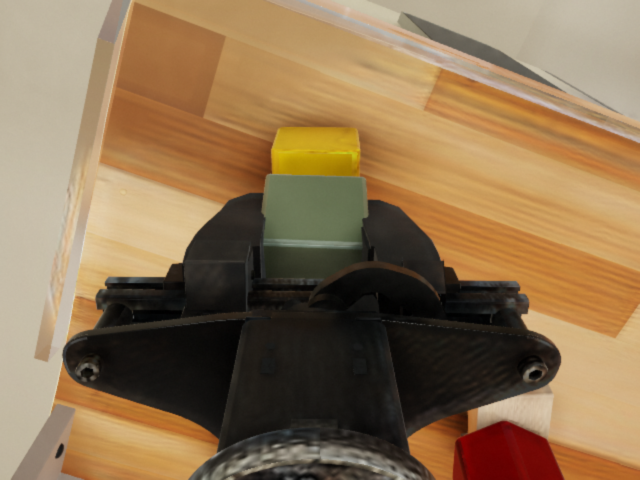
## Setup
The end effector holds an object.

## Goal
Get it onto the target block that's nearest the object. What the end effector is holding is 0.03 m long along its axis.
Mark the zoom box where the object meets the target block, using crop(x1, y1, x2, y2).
crop(200, 110, 410, 320)
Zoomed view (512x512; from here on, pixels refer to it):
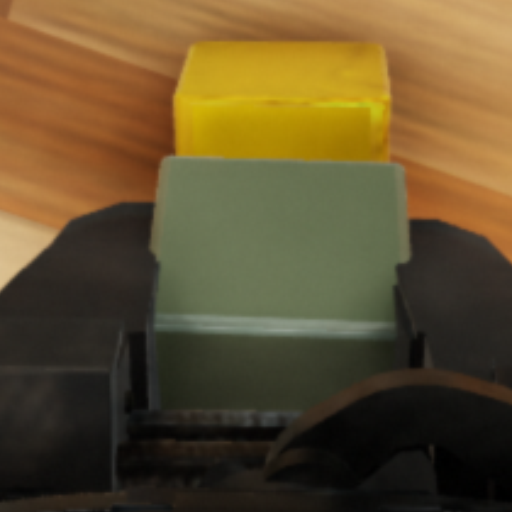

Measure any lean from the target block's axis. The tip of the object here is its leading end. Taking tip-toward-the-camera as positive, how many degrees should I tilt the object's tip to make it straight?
-18 degrees

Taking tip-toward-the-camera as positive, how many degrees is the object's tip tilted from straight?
18 degrees

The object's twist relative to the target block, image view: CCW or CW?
CW

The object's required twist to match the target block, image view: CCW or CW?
CCW

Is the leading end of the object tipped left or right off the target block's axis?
left

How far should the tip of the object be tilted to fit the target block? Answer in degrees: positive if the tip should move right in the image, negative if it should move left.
+2°
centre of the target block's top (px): (281, 203)
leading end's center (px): (280, 246)
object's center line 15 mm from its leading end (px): (276, 328)
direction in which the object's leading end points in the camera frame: [0.02, -0.69, 0.73]
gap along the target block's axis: 14.8 mm
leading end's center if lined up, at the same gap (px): (278, 245)
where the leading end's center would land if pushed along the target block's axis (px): (283, 204)
